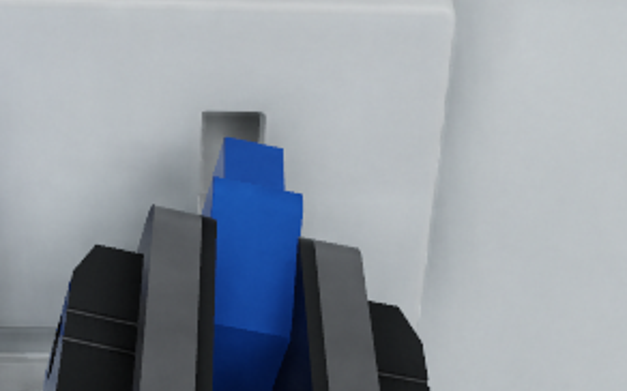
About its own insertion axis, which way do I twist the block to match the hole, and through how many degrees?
Counterclockwise, through 13 degrees.
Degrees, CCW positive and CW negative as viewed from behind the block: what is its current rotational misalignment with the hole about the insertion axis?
-13°
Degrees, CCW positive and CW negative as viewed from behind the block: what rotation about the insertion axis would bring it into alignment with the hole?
13°
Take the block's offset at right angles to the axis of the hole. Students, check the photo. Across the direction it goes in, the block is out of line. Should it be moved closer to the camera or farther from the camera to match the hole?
Farther
